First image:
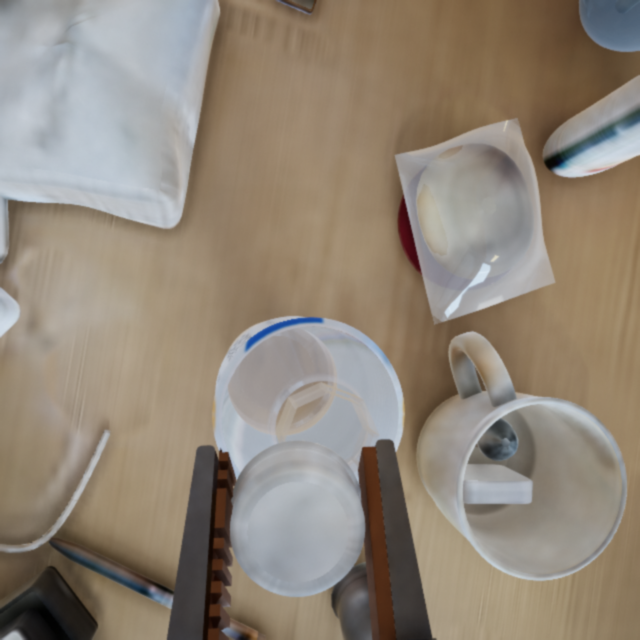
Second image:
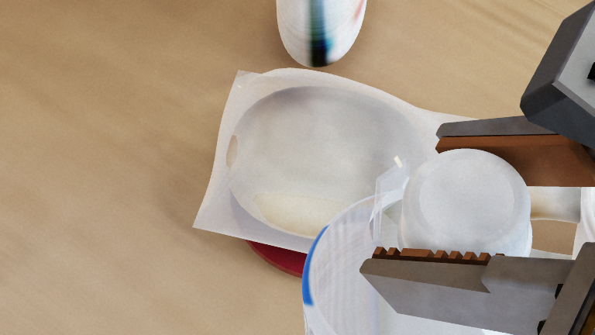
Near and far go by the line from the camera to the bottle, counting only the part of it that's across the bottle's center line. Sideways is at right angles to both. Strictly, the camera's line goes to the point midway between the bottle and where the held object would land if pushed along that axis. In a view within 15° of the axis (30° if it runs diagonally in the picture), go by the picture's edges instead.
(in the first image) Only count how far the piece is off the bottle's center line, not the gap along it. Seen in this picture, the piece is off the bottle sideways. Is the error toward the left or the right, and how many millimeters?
Toward the left, 14 mm
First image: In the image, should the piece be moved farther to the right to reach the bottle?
Yes
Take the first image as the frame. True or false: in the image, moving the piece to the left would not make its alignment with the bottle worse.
False
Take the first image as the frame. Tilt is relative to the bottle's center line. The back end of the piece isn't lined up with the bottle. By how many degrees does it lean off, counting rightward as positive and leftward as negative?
-5°
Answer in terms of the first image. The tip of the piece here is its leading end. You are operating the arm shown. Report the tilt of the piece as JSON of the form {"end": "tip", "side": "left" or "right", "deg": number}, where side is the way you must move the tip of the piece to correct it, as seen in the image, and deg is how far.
{"end": "tip", "side": "left", "deg": 5}
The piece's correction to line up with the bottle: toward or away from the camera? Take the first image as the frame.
Toward
